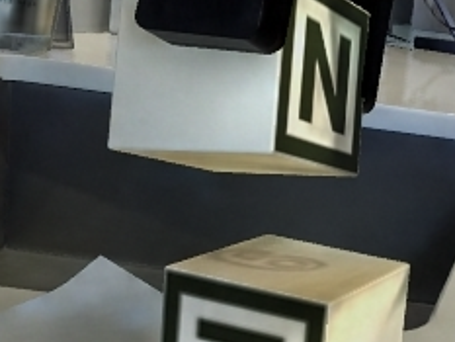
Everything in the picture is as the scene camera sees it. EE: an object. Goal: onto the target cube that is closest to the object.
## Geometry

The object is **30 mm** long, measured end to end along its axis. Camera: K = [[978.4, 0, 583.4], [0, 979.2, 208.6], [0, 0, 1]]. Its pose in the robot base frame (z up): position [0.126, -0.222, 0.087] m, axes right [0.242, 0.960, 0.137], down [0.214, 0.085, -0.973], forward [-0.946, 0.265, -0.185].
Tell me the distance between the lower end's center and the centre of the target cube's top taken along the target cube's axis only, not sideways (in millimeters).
14 mm

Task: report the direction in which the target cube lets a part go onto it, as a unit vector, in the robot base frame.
[0.00, 0.00, -1.00]

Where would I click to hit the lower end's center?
(240, 164)

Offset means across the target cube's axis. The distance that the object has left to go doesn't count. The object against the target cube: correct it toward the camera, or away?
toward the camera

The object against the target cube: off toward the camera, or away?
away

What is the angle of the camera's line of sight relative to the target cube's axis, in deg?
74°

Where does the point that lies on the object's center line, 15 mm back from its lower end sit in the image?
(248, 77)

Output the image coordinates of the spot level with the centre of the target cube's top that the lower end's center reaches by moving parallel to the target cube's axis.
(234, 244)

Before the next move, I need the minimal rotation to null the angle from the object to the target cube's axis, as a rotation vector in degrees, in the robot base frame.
[0, 16, 0]

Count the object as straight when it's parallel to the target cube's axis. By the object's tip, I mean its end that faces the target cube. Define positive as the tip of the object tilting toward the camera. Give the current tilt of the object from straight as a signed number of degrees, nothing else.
16

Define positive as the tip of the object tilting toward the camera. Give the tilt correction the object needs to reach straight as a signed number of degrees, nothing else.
-16

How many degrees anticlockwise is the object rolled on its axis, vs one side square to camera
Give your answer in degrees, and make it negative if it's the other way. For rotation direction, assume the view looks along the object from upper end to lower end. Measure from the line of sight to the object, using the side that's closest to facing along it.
-33

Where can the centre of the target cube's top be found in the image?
(295, 264)

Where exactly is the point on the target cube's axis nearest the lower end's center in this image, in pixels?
(302, 180)

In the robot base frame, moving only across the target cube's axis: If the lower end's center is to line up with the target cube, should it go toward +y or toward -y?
+y

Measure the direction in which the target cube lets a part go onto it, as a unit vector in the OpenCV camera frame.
[-0.14, 0.97, 0.18]

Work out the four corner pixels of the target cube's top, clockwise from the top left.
(159, 264), (266, 232), (413, 263), (330, 302)
